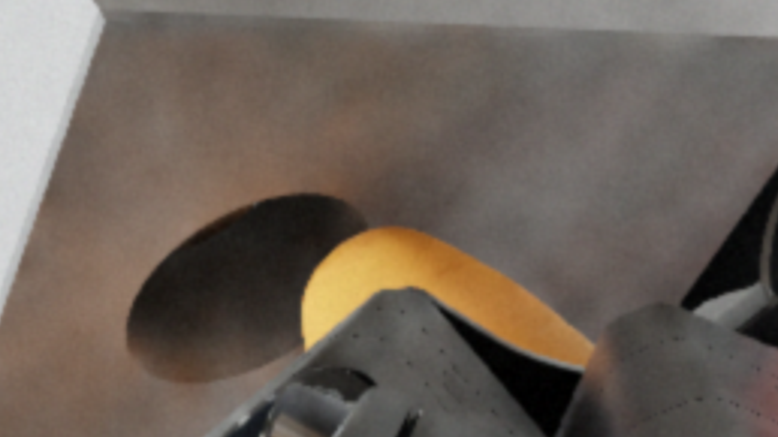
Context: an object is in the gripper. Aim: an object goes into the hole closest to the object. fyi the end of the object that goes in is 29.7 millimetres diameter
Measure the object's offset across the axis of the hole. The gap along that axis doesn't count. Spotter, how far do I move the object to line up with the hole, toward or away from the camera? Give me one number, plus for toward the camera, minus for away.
-2.3 mm
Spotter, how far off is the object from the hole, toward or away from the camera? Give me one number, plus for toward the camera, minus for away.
+2.3 mm
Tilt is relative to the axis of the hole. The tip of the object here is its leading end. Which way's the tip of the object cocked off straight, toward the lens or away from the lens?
Toward
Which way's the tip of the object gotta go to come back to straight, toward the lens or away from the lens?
Away
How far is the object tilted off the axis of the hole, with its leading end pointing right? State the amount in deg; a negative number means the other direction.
-4
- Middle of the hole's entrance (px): (252, 292)
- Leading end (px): (341, 249)
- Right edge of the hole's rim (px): (366, 221)
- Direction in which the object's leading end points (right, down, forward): [-0.60, -0.79, 0.16]
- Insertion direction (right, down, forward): [-0.51, -0.72, 0.46]
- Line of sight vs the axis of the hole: 56°
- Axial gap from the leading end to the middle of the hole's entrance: 3.0 mm
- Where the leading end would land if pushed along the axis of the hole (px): (329, 231)
